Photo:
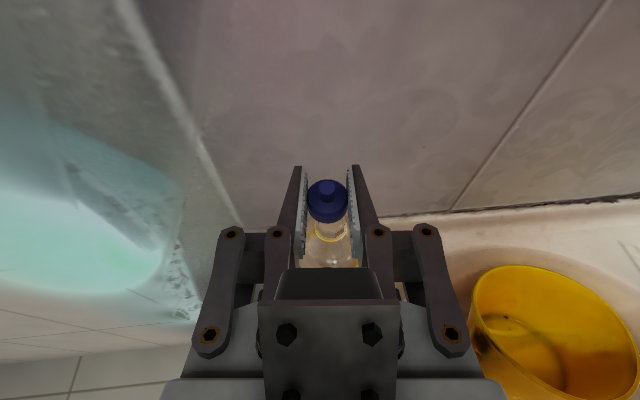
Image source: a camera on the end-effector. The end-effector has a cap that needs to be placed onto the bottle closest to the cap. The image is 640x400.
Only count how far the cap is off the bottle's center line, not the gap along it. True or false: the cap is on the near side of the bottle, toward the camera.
False
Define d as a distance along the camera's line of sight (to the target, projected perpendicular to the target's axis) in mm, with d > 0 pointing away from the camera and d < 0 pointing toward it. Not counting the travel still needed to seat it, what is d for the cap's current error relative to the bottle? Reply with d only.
3
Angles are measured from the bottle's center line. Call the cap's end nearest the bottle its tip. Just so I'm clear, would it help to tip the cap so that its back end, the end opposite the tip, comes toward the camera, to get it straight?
No
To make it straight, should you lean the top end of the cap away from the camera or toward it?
away
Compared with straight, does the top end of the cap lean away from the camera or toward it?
toward
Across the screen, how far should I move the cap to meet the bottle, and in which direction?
2 mm to the right
